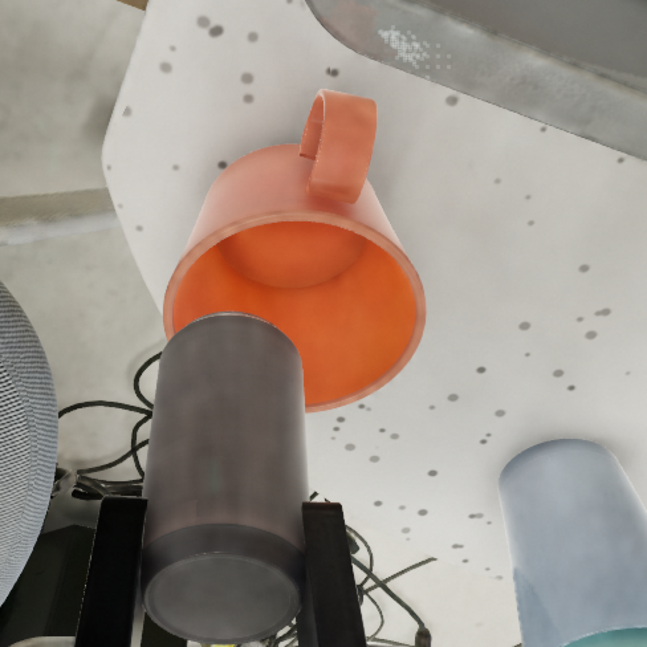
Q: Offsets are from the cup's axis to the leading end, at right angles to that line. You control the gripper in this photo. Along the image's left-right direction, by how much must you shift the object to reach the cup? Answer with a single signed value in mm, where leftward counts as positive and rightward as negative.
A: -13 mm
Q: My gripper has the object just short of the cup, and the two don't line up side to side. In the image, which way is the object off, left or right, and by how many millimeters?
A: Left, 13 mm
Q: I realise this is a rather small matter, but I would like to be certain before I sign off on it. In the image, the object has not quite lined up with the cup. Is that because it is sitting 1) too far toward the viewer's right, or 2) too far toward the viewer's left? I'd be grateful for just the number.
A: 2
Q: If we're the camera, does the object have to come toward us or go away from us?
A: away from us
